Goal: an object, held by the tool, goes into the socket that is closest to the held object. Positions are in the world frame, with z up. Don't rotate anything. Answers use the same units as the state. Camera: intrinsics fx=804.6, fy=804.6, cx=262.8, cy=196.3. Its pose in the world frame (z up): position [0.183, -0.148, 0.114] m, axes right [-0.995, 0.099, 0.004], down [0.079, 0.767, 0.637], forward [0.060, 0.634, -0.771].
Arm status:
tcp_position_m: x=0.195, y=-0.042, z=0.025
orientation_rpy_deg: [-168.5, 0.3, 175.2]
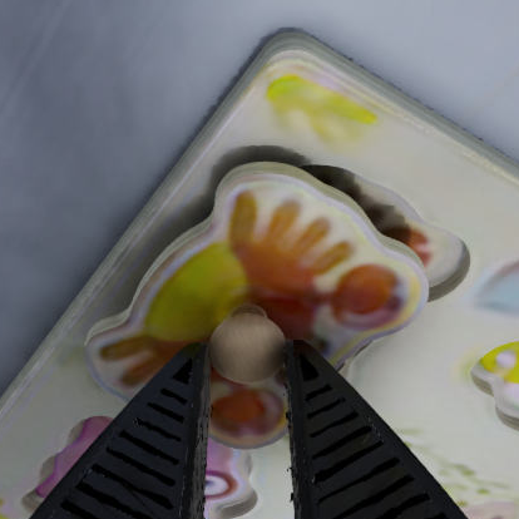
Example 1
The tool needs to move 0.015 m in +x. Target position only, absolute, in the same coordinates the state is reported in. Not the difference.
x=0.210, y=-0.042, z=0.025
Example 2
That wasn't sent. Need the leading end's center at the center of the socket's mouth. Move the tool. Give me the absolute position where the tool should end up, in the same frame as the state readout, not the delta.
x=0.186, y=-0.036, z=0.017
